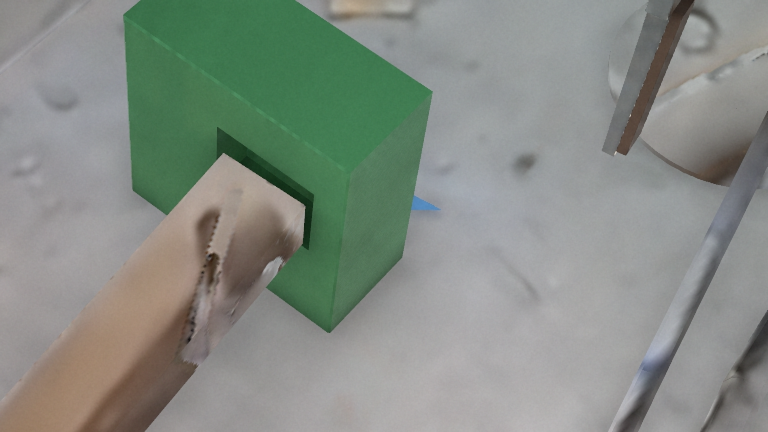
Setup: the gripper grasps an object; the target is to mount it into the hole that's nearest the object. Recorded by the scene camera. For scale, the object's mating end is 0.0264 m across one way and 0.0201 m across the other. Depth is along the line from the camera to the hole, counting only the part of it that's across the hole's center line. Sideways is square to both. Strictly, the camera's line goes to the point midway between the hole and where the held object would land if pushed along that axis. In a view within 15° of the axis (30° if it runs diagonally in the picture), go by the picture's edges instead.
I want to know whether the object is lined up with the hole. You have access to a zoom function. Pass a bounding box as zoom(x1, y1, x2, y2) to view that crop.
zoom(10, 12, 430, 432)
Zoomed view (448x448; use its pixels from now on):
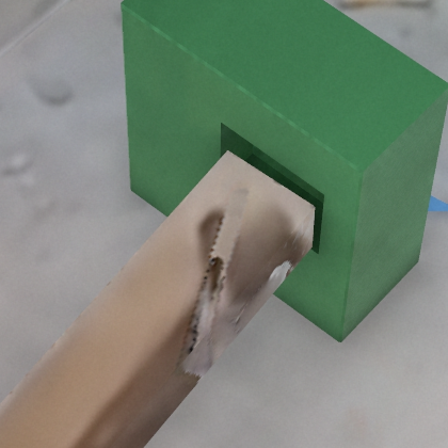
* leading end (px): [271, 197]
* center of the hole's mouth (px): [270, 189]
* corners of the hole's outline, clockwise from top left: [220, 122], [324, 194], [318, 254], [219, 183]
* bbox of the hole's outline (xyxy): [219, 122, 324, 254]
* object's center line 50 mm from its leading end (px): [138, 343]
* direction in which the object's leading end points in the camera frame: [0.59, -0.68, 0.43]
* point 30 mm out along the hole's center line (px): [188, 267]
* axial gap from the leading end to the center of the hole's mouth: 1 mm
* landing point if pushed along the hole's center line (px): [274, 195]
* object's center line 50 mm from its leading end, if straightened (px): [132, 331]
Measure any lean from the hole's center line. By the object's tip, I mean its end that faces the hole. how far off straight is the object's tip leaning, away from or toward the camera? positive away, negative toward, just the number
-3.6°
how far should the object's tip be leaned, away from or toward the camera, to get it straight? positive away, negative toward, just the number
+3.6°
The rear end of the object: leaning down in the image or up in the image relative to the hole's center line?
down
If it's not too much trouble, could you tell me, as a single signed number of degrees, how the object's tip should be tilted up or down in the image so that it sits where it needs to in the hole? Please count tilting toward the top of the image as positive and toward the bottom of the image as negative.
-3.3°
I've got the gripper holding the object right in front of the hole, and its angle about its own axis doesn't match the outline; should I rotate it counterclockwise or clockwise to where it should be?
Rotate it 1.9° counterclockwise.
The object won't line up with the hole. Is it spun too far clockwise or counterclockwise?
It's spun 1.9° too far clockwise.
